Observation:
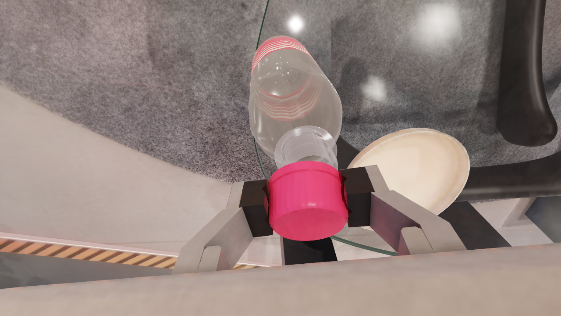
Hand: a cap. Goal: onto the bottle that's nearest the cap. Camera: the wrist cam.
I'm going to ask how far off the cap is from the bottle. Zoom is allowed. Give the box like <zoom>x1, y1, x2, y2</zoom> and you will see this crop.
<zoom>230, 120, 360, 250</zoom>
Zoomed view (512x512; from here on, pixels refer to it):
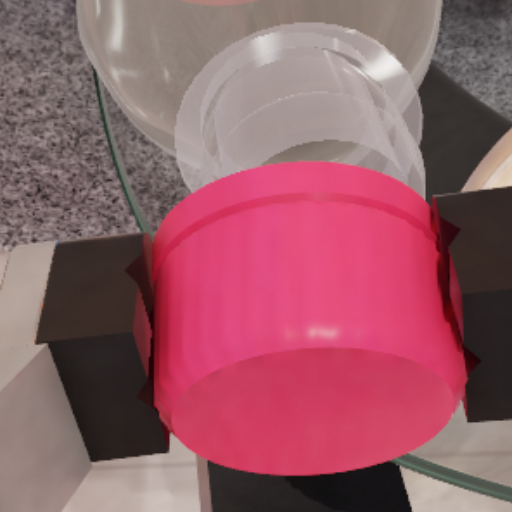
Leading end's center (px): [295, 253]
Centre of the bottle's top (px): [321, 216]
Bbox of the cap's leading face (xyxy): [152, 161, 439, 326]
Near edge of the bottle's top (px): [299, 129]
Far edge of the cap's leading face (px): [319, 324]
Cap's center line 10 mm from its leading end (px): [303, 333]
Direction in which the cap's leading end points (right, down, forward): [-0.02, -0.76, 0.65]
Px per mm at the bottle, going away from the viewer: 6.6

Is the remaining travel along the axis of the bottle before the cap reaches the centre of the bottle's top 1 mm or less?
No
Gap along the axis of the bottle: 10.0 mm
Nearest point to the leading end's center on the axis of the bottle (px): [336, 271]
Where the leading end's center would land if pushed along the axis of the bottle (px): [282, 198]

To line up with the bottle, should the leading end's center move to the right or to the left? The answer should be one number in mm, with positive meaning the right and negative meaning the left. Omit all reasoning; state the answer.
3.9

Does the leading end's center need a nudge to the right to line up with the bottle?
Yes

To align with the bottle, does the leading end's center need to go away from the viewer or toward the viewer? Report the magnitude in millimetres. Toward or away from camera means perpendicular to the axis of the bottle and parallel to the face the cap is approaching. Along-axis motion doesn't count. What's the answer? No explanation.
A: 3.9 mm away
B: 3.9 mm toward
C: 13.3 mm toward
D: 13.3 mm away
A

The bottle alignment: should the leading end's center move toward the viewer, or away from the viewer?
Away

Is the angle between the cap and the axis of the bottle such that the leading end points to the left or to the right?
Right

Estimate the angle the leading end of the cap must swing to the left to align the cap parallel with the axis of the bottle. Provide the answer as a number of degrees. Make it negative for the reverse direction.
7

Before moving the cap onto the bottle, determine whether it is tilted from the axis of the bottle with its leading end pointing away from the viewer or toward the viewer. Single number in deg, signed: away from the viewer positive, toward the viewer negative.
-15

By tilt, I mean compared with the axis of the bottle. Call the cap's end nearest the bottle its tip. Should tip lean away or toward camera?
away
